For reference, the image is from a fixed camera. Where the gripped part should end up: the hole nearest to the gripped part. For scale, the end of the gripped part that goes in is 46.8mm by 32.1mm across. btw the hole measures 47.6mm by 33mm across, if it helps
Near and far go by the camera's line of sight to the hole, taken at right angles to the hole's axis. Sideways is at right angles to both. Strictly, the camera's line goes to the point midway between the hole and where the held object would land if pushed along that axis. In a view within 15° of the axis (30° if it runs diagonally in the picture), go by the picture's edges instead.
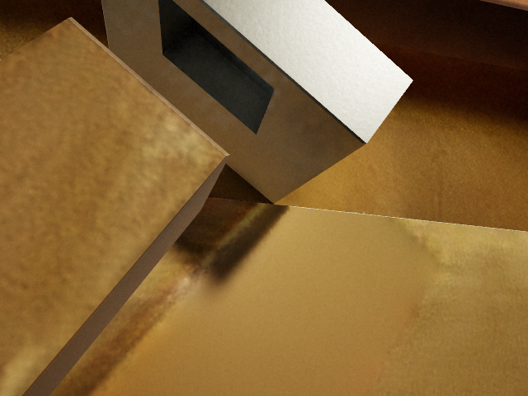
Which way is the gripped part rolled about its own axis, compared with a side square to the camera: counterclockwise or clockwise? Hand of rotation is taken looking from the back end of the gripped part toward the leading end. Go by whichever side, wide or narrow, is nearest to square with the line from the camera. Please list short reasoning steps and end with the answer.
Across its leading end, its midline runs from [71, 63] to [217, 188]
Square to the camera, that would run from [74, 50] to [209, 194]
So it's rolled about 14° counterclockwise
Answer: Counterclockwise
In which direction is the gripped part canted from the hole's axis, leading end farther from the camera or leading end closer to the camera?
Farther
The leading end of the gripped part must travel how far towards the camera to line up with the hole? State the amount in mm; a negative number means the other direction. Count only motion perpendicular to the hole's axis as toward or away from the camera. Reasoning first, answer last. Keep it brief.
Leading end at [146, 127], hole at [213, 70]
Gap along the axis ≈ 36.8 mm
Pushed straight in, it lands at [239, 33]
Its miss has a component of 43.6 px closer to the camera
Scale that way ≈ 1.65 px/mm
Offset = 43.6 / 1.65 = 26.4 mm
Answer: -26.4
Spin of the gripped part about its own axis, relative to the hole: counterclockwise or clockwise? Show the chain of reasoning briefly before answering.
Across its leading end, its midline runs from [71, 63] to [217, 188]
Matched to the hole, that would run from [71, 64] to [218, 187]
So it's rolled about 2° clockwise
Answer: Clockwise
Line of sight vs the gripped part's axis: 62°
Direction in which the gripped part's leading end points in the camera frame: [0.51, -0.67, 0.53]
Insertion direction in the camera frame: [0.59, -0.74, 0.32]
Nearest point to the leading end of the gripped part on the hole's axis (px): [136, 149]
